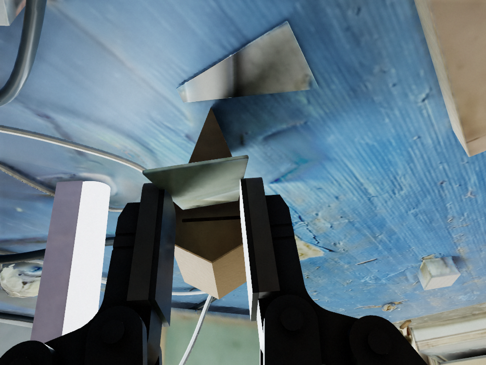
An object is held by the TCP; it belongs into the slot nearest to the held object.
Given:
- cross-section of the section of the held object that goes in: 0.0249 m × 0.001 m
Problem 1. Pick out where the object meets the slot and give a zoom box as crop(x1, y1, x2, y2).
crop(70, 0, 330, 260)
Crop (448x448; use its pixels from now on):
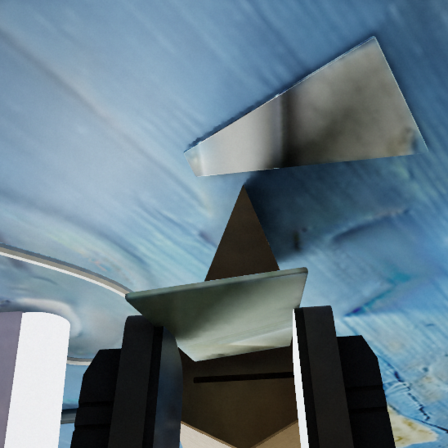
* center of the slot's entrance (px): (244, 377)
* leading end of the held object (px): (242, 352)
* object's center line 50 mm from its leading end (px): (228, 312)
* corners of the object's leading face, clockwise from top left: (195, 357), (288, 342), (289, 346), (195, 361)
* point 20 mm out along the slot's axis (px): (236, 331)
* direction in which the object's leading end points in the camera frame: [-0.04, 0.20, 0.98]
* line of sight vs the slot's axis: 31°
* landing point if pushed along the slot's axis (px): (244, 363)

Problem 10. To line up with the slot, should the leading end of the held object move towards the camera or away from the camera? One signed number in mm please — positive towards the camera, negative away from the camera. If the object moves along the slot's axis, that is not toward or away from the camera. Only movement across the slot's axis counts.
+4.2

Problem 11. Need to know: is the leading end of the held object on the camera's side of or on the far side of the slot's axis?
far side

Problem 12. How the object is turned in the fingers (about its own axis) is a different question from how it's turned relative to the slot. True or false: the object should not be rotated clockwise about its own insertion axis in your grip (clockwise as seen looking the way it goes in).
False

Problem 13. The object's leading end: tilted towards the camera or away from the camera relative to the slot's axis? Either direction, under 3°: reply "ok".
away

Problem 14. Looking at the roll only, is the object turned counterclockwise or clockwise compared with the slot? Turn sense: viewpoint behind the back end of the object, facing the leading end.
counterclockwise
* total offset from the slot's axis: 4.2 mm
